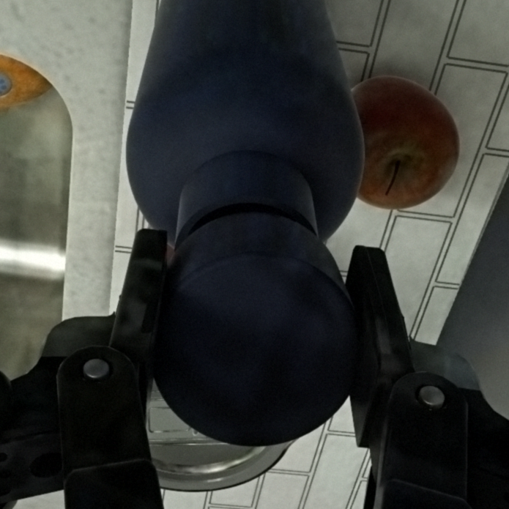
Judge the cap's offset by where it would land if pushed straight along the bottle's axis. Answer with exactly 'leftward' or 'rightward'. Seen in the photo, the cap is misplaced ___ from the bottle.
rightward
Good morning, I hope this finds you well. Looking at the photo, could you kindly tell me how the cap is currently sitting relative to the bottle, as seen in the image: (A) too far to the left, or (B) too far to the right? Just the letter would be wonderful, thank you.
B
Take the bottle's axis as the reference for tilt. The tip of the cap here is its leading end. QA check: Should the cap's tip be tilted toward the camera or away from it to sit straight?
The tip should be tilted 18° toward the camera.
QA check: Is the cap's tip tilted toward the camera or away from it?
The tip is tilted 18° away from the camera.
